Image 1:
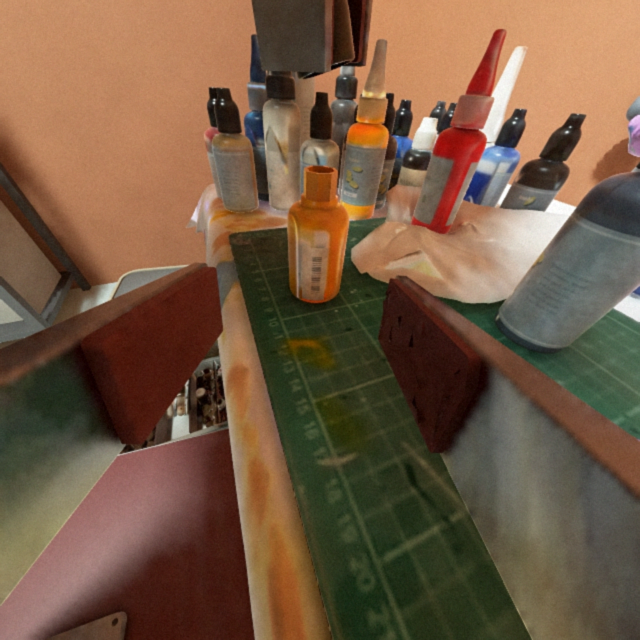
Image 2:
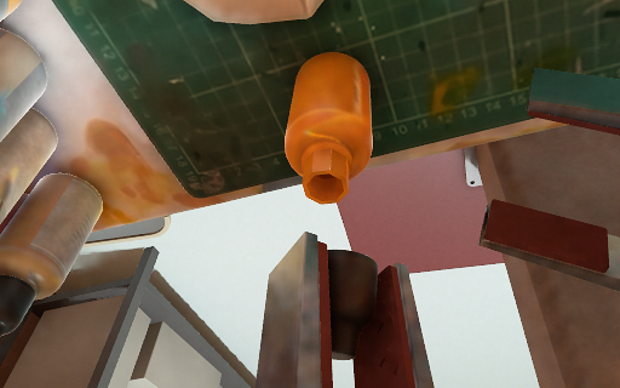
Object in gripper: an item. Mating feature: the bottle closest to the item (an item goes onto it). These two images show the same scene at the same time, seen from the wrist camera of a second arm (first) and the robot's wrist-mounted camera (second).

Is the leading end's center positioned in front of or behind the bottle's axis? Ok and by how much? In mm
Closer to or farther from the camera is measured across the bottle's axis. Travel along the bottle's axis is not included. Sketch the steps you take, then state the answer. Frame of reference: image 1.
Image 1: leading end at x=326, y=70, bottle at x=321, y=169
Image 2: leading end at x=342, y=263, bottle at x=325, y=187
Let g be the gap along the axis, d the offset away from image 1's camera, and s the offset to the right in image 1
s ≈ -0.1 mm
In image 1 it looks 28.2 mm out along the axis: 0.98 g + 0.22 d = 28.2
In image 2 it looks 6.2 mm across the axis (right is positive): -1.0 d = 6.2
Solving: g = 30.2 mm, d = -6.2 mm
Answer: 6.2 mm in front
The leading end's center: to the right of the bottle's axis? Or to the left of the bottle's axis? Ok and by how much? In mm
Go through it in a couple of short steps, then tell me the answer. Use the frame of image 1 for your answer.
Leading end at x=326, y=70, bottle at x=321, y=169
Gap along the axis ≈ 30.2 mm
Pushed straight on, it lands at x=320, y=173
Its miss has a component of 0.2 px to the left
Scale that way ≈ 2.34 px/mm
Offset = 0.2 / 2.34 = 0.1 mm
Answer: 0.1 mm left
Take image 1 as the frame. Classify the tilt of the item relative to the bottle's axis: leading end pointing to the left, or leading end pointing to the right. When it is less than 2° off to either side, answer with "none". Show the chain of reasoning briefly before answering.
Leading end at x=326, y=70
10 mm back along its center line: x=318, y=25
If it were straight, that would be at x=328, y=23
The difference has a component of 10.1 px to the left
At about 3.29 px/mm, that's 10.1 / 3.29 = 3.1 mm
Its tail end leans asin(3.1 / 10) = 18° that way, so its leading end points to the right
Answer: right
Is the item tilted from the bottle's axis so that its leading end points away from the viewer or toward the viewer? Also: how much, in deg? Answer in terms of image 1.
2° toward
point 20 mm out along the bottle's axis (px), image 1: x=324, y=109
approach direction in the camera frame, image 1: [-0.06, 0.72, 0.69]
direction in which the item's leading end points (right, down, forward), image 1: [0.25, 0.73, 0.64]
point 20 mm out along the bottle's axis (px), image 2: x=322, y=233
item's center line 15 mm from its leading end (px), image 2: x=337, y=317
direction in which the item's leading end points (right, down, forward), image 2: [0.12, -0.86, 0.49]
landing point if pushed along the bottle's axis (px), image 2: x=344, y=189
